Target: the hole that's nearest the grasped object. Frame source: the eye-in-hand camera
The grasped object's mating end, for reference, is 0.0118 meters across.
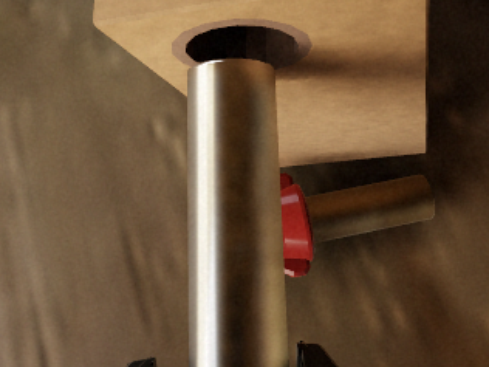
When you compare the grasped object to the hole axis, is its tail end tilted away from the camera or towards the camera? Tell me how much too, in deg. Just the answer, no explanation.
away, 6°
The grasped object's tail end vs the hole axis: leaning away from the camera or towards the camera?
away
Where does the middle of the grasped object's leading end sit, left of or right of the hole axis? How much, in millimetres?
left, 1.6 mm
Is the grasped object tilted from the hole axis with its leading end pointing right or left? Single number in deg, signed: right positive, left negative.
0
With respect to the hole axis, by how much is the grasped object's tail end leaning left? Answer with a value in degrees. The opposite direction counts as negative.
0
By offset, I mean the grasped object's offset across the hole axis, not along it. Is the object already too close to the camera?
No
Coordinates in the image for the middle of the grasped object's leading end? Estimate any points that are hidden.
(230, 69)
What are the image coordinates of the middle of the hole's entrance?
(242, 49)
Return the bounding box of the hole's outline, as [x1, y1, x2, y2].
[185, 25, 297, 69]
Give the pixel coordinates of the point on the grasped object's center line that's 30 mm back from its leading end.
(236, 305)
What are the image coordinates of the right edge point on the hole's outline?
(298, 48)
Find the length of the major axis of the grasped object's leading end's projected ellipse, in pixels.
88 px
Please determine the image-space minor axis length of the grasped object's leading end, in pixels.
22 px
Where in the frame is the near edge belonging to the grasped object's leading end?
(230, 57)
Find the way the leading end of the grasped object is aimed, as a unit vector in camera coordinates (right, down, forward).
[-0.04, -0.97, 0.26]
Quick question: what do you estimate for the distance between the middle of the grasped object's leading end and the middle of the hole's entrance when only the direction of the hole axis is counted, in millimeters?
1.8 mm
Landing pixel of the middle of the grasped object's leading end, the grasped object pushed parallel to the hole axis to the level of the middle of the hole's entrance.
(230, 57)
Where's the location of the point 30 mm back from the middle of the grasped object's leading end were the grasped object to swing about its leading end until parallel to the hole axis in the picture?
(236, 308)
